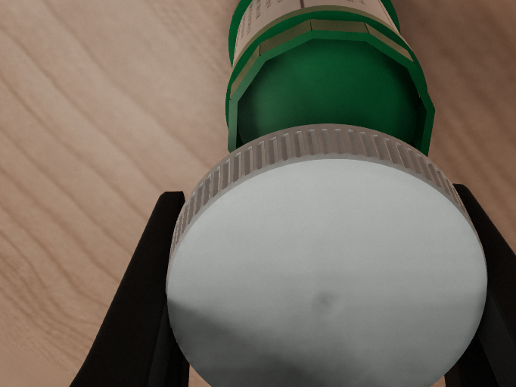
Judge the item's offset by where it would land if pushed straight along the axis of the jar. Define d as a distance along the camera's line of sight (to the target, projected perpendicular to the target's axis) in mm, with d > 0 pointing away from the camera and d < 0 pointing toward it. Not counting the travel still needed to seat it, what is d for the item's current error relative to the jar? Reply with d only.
6

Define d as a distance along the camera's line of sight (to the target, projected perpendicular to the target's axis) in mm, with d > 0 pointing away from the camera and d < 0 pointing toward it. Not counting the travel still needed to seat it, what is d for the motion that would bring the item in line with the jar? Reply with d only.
-6

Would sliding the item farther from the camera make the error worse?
Yes

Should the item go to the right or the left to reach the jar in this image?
The right
